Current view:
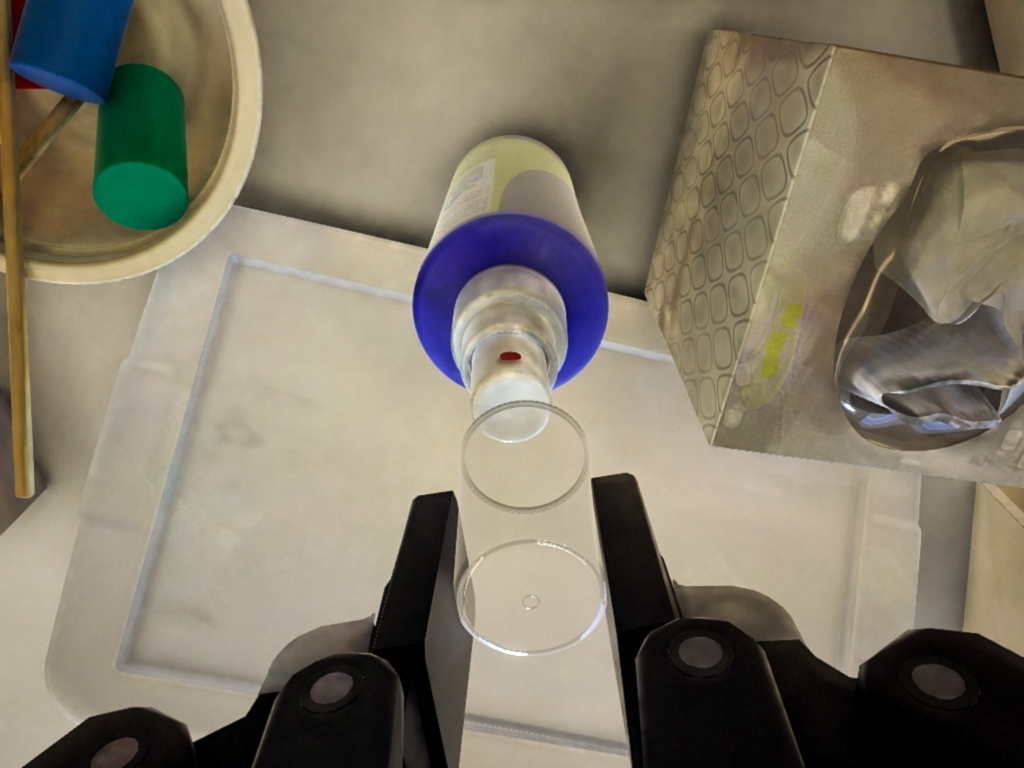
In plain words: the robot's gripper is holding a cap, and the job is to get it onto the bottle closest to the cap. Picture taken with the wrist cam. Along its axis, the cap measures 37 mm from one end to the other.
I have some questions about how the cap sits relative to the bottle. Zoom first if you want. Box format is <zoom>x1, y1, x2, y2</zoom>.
<zoom>360, 350, 680, 670</zoom>
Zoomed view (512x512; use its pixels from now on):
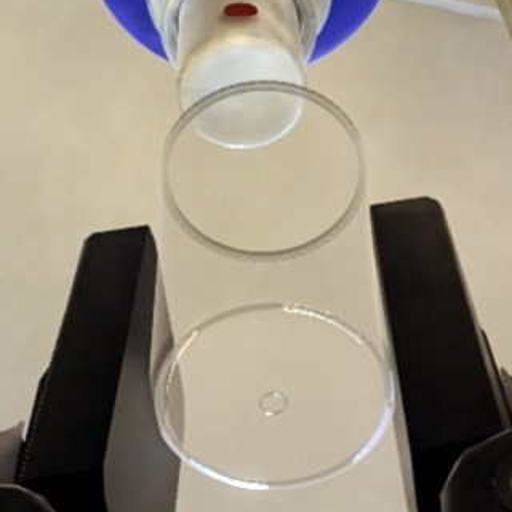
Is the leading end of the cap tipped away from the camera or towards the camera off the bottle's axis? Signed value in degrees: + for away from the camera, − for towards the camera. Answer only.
0
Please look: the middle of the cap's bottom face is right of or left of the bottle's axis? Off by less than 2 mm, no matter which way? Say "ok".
right
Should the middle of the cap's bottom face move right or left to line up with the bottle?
left
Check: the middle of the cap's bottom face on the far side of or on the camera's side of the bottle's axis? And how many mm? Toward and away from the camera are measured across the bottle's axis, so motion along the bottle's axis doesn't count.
far side, 2 mm
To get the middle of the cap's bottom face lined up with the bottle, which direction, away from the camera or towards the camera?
towards
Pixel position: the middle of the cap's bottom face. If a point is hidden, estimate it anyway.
[263, 172]
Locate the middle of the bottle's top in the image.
[241, 94]
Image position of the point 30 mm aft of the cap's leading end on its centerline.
[271, 349]
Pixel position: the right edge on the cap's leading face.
[367, 171]
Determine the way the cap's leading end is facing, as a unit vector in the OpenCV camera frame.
[-0.01, -0.44, 0.90]
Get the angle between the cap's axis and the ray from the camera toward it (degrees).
31°
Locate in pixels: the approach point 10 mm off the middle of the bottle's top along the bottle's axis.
[241, 135]
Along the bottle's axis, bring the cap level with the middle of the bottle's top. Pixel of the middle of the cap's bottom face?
[262, 108]
